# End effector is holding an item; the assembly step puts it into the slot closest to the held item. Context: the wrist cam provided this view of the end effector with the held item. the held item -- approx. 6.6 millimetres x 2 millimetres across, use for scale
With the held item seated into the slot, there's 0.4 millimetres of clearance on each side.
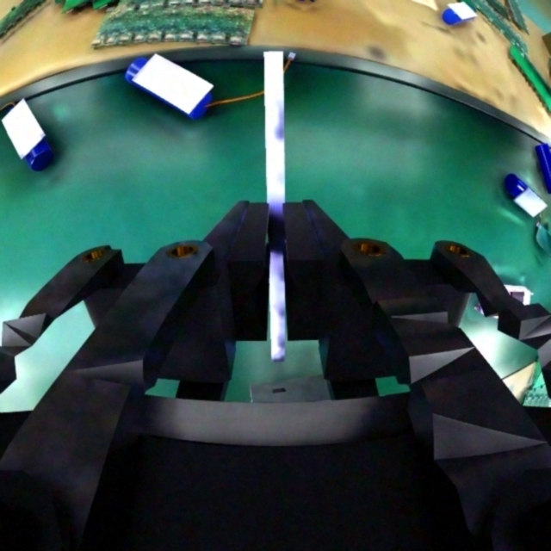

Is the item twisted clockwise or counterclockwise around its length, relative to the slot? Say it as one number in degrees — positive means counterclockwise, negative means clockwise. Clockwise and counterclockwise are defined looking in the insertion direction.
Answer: -10
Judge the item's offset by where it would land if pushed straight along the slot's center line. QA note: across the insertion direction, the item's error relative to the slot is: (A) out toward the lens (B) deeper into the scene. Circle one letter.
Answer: B
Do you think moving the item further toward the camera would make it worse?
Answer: No
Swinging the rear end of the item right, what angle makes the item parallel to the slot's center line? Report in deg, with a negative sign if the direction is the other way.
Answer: 1
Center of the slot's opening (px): (279, 390)
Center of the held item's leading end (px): (278, 360)
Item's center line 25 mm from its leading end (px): (277, 323)
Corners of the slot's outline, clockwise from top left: (272, 389), (284, 387), (285, 391), (273, 393)
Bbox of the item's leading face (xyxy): [271, 359, 284, 362]
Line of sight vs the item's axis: 45 degrees
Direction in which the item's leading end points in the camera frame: [0.01, 0.89, 0.46]
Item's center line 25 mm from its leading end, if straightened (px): (278, 323)
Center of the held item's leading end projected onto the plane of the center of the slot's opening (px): (278, 388)
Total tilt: 1 degree
